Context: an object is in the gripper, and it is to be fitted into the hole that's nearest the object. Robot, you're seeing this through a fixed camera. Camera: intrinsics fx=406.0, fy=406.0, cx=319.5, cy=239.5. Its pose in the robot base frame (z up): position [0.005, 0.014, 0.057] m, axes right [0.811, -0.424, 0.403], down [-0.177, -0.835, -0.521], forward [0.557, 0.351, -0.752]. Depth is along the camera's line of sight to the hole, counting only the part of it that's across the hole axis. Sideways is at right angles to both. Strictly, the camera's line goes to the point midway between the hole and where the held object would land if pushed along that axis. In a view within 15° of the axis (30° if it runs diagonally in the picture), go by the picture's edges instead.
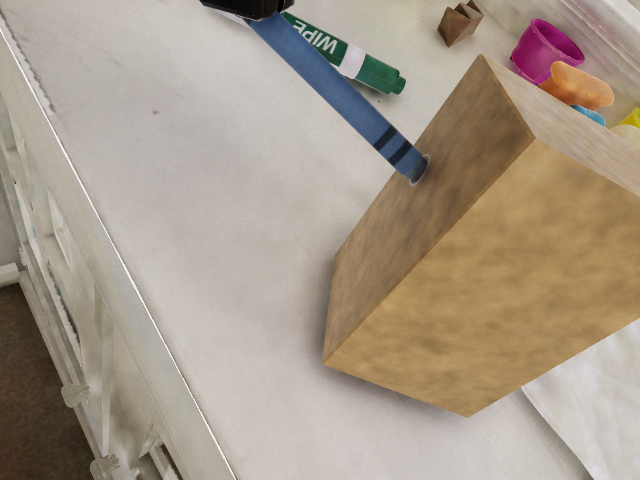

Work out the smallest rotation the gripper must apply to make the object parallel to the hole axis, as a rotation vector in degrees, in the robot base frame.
[-5, -6, 18]
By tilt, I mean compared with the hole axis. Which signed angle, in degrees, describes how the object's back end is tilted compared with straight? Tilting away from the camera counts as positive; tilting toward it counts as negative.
+11°
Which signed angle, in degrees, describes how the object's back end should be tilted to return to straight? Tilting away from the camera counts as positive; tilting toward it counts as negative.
-11°
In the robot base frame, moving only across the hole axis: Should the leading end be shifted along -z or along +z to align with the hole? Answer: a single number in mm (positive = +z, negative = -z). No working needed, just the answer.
-2.1
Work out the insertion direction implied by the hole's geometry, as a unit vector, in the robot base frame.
[0.77, -0.63, 0.00]
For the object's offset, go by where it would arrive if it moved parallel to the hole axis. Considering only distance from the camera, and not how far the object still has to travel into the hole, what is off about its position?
It is too close to the camera
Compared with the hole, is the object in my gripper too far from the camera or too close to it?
It's too close to the camera.
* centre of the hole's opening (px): [419, 169]
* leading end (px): [418, 170]
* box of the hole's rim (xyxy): [410, 156, 428, 183]
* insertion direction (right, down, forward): [0.90, 0.39, 0.21]
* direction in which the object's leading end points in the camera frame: [0.73, 0.68, 0.10]
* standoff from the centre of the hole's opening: 1.7 mm
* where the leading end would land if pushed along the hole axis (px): [423, 173]
